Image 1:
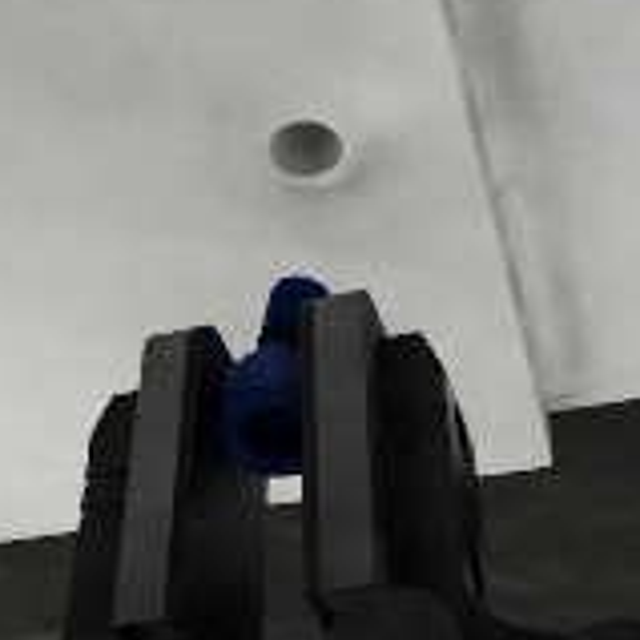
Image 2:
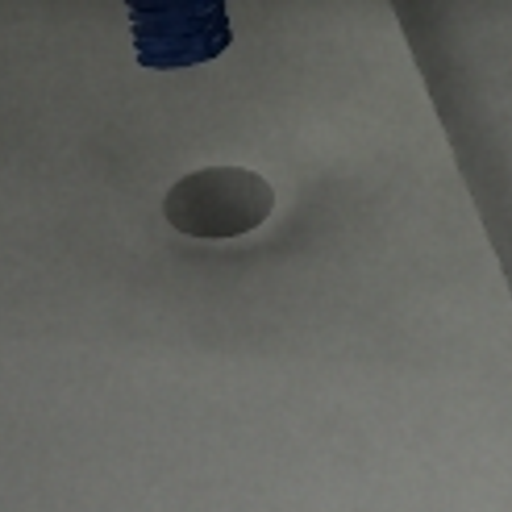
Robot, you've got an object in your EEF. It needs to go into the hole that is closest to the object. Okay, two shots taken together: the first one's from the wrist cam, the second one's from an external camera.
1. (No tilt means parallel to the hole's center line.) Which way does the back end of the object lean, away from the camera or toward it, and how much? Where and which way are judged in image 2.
Away from the camera, 17.8 degrees.
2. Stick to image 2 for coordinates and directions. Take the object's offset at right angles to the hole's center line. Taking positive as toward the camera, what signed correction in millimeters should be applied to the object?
-5.3 mm
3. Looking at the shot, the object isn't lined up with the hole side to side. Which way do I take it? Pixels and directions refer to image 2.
Right
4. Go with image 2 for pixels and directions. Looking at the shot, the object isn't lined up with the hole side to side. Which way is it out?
Left
